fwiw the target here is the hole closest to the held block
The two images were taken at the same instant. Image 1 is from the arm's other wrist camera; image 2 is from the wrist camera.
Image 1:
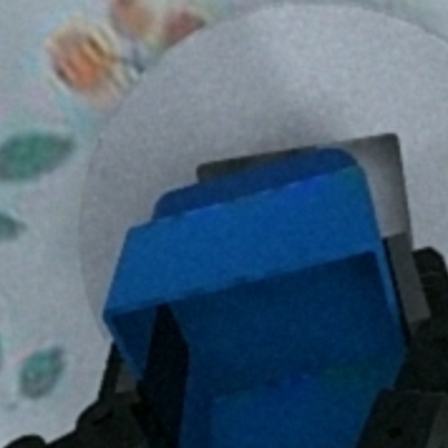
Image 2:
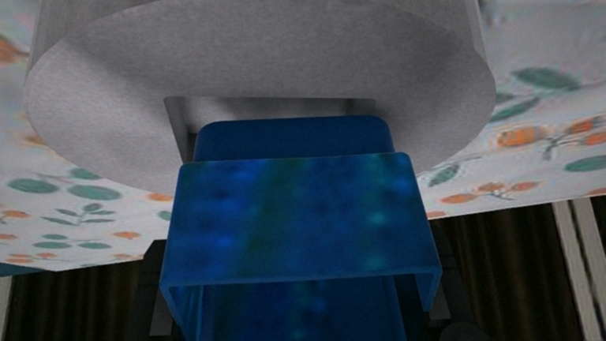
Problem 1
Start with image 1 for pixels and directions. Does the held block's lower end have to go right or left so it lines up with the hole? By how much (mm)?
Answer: 9 mm right

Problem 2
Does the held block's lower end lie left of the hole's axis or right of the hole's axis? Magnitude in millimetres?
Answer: 9 mm left

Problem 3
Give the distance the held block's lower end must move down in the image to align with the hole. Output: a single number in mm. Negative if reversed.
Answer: 0

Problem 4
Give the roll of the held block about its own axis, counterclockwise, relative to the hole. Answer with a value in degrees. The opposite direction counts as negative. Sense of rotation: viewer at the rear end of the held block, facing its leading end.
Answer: +6

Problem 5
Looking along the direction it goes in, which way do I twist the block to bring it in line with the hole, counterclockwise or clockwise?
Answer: Twist it 6° clockwise.

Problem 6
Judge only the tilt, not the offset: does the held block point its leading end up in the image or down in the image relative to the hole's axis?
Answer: Up
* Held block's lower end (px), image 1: (277, 257)
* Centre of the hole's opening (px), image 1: (310, 249)
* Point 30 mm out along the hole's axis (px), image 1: (304, 269)
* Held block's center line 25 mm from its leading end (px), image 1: (278, 309)
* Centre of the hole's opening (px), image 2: (268, 141)
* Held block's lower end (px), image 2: (295, 184)
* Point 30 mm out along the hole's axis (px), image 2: (270, 228)
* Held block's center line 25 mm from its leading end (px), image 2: (298, 246)
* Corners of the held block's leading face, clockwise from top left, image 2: (191, 121), (393, 112), (374, 231), (219, 239)
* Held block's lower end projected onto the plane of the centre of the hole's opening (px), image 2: (293, 143)
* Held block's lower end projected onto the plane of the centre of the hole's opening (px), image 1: (282, 248)

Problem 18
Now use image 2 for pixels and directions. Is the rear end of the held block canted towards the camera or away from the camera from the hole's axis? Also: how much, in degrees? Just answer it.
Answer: 23 deg towards

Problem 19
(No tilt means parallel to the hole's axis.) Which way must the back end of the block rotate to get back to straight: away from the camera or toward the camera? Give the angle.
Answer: Away from the camera, 23°
